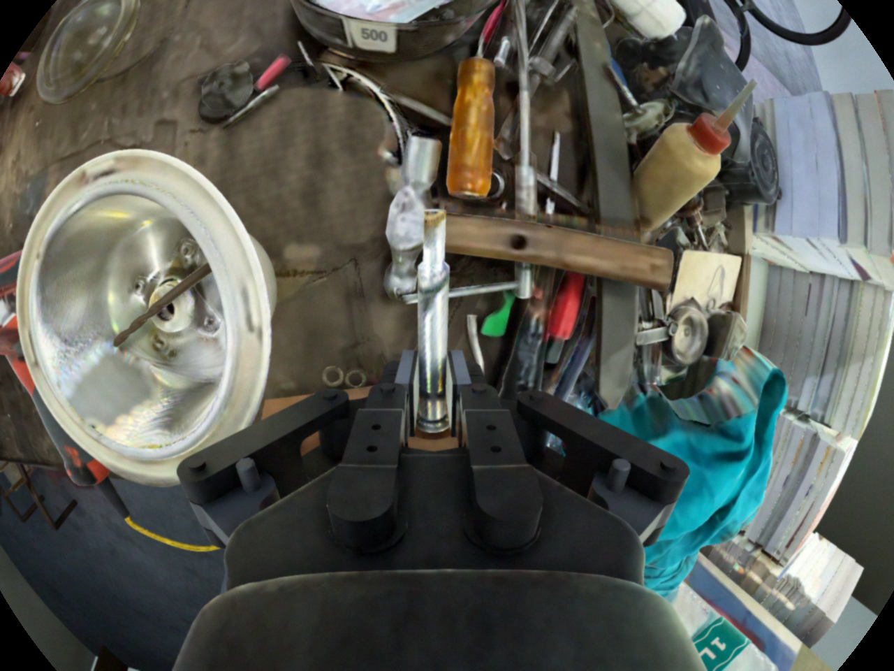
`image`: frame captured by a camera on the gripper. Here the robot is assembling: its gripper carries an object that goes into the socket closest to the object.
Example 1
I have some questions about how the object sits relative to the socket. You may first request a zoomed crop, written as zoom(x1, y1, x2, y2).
zoom(330, 290, 530, 490)
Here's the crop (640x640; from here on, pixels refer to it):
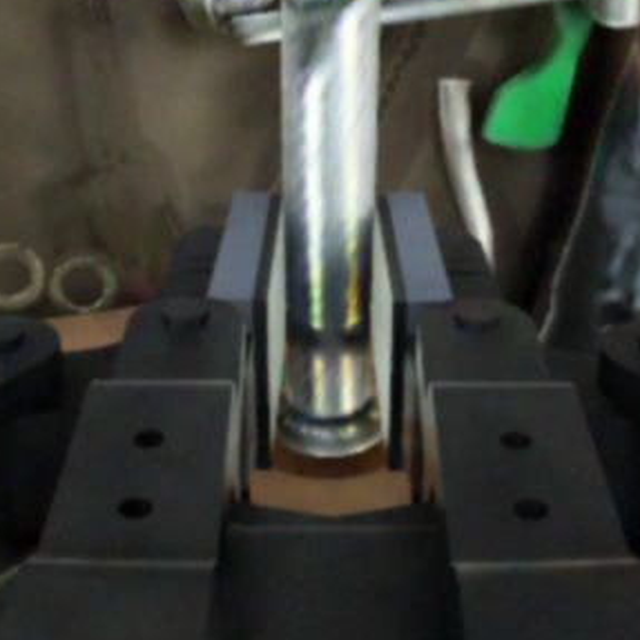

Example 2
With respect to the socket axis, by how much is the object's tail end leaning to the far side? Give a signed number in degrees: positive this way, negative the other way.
-13

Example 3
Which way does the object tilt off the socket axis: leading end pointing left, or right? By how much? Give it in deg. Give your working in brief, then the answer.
Leading end at [327, 416]
50 mm back along its center line: [329, 115]
If it were straight, that would be at [321, 87]
The difference has a component of 7.6 px right
At about 7.59 px/mm, that's 7.6 / 7.59 = 1.0 mm
Its tail end leans asin(1.0 / 50) = 1° that way, so its leading end points left
=> left, 1°

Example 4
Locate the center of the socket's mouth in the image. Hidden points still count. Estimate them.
[329, 438]

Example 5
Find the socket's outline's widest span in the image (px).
155 px

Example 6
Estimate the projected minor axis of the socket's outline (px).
76 px

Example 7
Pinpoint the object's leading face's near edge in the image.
[328, 461]

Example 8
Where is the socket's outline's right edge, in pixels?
[408, 436]

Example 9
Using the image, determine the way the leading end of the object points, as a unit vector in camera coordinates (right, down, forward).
[-0.03, 0.89, 0.46]

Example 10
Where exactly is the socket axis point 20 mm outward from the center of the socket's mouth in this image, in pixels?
[326, 318]

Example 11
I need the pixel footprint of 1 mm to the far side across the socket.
3.2

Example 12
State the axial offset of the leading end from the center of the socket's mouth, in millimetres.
3.7 mm

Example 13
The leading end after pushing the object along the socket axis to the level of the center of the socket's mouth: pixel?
[328, 438]

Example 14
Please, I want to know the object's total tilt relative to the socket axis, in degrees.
13°
